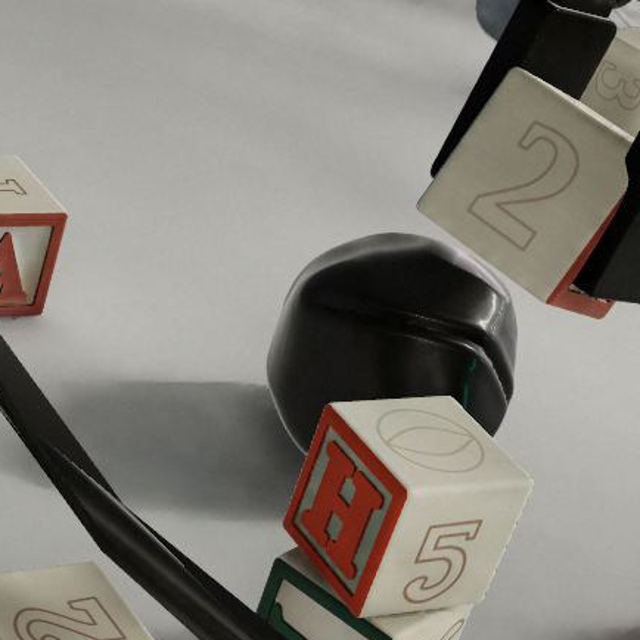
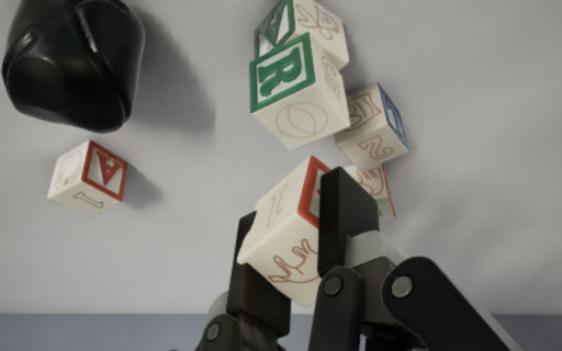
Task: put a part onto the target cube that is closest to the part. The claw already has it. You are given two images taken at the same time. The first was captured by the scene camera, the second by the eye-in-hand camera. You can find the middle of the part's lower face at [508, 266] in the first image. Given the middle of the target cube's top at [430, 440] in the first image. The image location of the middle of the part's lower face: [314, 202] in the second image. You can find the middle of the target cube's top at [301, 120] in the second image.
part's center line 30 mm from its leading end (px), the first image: [607, 124]
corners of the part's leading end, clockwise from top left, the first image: [410, 207], [473, 229], [602, 323], [546, 306]
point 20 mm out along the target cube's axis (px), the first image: [465, 351]
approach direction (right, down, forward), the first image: [-0.23, 0.83, 0.50]
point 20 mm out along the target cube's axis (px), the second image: [305, 160]
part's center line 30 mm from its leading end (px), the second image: [302, 266]
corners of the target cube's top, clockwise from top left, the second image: [248, 113], [315, 81], [352, 127], [289, 153]
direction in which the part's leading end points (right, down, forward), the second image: [0.18, -0.60, 0.78]
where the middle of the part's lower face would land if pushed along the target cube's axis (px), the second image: [305, 118]
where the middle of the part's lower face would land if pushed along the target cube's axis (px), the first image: [437, 445]
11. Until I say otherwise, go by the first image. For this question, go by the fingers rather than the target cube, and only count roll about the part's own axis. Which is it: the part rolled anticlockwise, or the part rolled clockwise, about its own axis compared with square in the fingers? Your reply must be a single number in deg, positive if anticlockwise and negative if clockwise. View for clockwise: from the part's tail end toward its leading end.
11
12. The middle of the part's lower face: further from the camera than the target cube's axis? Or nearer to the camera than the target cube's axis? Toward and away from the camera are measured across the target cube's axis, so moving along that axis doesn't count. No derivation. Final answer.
nearer
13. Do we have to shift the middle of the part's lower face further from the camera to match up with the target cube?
yes
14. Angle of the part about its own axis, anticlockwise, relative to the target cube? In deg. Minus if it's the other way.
20
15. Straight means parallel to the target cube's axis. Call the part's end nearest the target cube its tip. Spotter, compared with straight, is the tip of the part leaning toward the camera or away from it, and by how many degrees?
Toward the camera, 17°
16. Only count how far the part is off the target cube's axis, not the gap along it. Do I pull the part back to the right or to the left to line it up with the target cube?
left
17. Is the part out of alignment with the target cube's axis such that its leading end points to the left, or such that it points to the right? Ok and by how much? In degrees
left, 14 degrees
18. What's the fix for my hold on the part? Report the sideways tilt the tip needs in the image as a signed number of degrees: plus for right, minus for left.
14°
